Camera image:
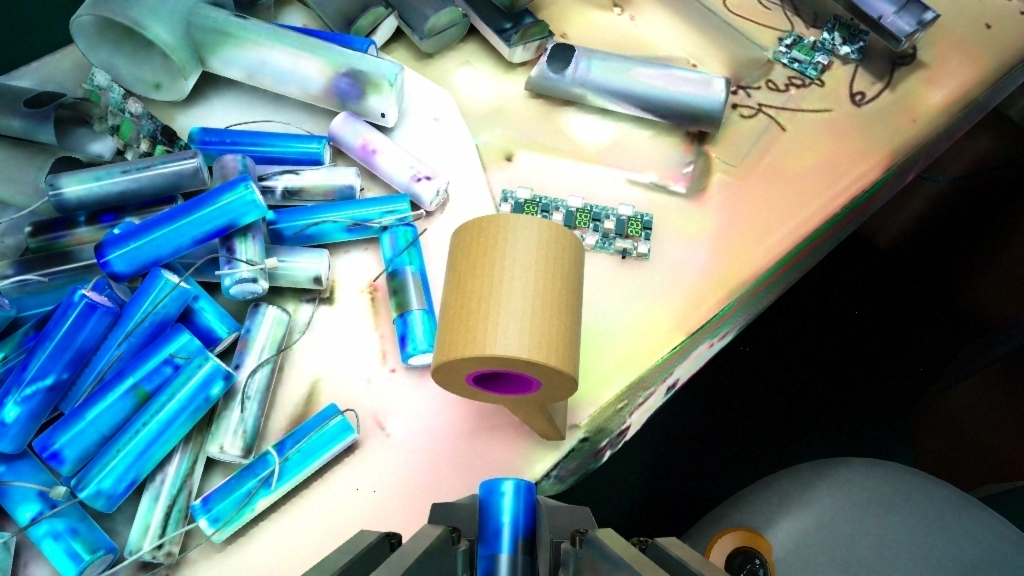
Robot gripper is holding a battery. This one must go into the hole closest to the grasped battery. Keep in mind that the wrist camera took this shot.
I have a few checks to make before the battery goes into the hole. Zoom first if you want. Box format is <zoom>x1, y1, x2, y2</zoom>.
<zoom>400, 296, 680, 576</zoom>
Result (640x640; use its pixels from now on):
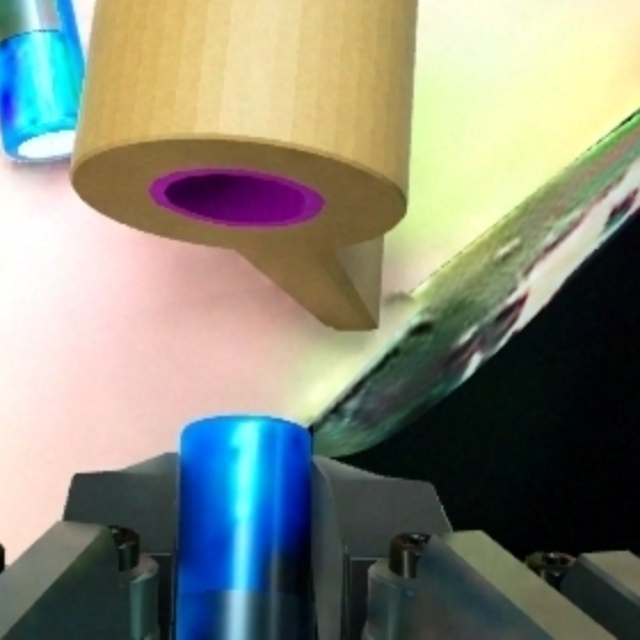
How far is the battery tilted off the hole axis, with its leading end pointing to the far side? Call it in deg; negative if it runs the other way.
3
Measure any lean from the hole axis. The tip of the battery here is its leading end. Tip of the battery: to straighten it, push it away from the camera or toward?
Toward
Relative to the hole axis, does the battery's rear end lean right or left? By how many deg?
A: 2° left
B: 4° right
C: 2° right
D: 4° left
B
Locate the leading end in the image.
[245, 430]
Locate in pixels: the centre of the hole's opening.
[237, 200]
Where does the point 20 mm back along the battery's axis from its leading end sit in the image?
[242, 585]
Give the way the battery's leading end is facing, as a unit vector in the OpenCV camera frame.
[0.02, -0.87, 0.50]
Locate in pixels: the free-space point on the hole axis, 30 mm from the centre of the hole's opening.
[216, 409]
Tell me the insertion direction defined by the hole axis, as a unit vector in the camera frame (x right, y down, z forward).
[0.09, -0.89, 0.45]
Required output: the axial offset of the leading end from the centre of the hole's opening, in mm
32 mm
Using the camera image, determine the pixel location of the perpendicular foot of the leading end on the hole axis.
[215, 426]
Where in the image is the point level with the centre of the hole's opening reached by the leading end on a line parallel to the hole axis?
[266, 203]
